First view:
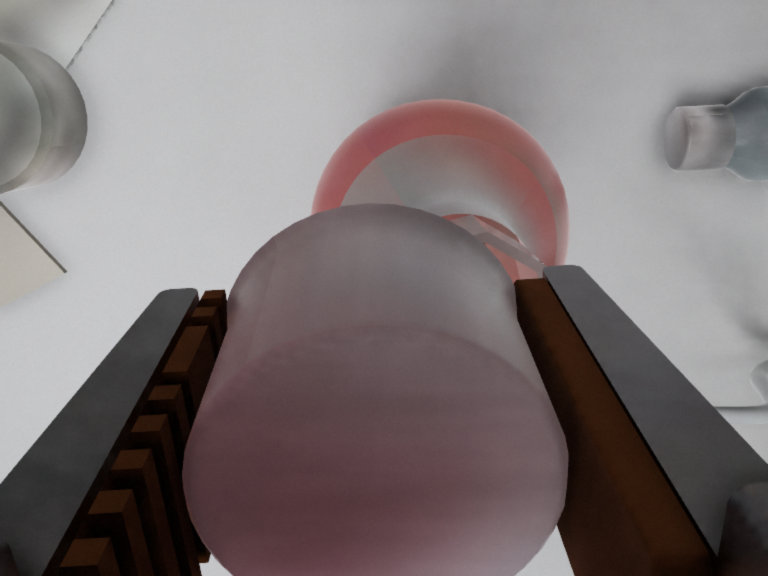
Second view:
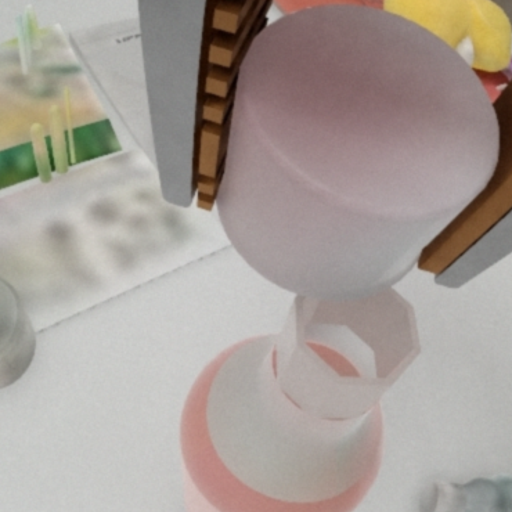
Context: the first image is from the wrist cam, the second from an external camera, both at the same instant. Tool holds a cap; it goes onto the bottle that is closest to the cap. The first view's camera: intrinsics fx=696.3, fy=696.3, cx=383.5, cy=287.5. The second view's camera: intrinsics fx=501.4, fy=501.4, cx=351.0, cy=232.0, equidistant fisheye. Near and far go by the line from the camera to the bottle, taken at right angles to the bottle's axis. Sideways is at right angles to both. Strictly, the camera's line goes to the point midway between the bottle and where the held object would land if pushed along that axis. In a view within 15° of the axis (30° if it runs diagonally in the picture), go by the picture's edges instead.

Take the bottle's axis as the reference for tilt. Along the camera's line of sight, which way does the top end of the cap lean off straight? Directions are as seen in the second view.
Toward the camera
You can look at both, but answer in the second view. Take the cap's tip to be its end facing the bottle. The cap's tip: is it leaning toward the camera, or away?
away
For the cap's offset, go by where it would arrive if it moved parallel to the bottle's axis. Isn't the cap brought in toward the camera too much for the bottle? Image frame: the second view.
No
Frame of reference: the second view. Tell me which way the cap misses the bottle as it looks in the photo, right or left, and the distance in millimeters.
Left, 14 millimeters
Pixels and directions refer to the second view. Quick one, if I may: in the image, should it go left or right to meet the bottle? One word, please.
right
